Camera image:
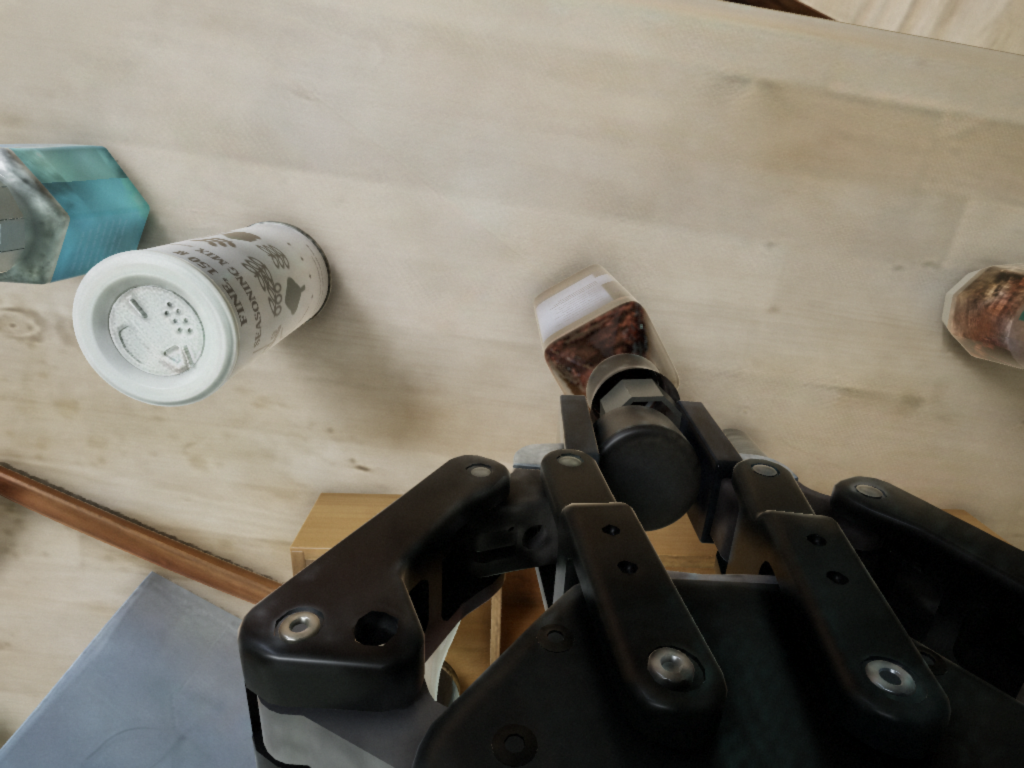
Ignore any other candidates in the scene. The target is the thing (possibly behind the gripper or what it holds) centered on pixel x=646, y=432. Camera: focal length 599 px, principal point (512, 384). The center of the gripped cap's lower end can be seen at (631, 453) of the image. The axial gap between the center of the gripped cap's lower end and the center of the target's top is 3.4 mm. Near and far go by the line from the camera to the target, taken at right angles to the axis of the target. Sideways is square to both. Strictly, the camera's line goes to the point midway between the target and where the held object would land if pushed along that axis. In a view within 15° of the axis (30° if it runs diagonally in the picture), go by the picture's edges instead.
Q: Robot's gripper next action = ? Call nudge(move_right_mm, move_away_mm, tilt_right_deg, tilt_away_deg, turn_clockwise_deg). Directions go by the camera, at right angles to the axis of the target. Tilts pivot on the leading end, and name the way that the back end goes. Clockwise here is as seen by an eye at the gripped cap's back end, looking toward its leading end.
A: nudge(5.8, -2.0, -1, 5, 0)
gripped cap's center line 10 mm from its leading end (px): (639, 467)
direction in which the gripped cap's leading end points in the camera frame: [0.01, -0.25, 0.97]
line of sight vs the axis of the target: 27°
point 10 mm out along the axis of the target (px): (655, 448)
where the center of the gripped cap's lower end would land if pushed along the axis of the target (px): (629, 447)
